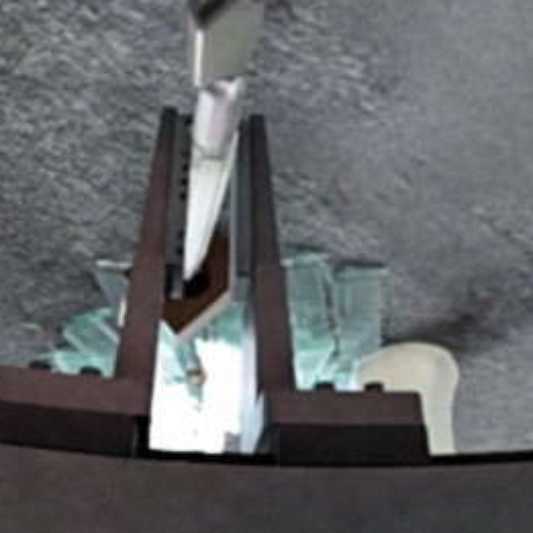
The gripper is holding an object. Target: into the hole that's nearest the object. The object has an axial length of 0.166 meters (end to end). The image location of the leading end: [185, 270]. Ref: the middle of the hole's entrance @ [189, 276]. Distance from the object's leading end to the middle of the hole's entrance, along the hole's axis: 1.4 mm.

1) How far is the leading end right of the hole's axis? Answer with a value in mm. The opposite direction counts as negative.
-1.4

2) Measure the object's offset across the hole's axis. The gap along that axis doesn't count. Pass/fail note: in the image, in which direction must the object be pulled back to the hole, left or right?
Right

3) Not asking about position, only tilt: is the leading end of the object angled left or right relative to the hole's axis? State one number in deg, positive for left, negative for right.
6

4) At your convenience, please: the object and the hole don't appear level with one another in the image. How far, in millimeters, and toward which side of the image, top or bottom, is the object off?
Toward the top, 2.1 mm

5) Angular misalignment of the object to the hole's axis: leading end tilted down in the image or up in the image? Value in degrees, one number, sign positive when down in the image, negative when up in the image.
6

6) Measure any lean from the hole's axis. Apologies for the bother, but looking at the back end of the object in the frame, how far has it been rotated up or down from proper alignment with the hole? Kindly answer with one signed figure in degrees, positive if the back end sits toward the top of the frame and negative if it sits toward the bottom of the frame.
+6°

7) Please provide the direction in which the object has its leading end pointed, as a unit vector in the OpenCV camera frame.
[-0.07, 0.46, 0.88]

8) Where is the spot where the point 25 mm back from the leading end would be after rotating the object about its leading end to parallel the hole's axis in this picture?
[181, 258]

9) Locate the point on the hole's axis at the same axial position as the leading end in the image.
[189, 276]

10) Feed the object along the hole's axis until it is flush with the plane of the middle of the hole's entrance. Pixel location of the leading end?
[185, 271]
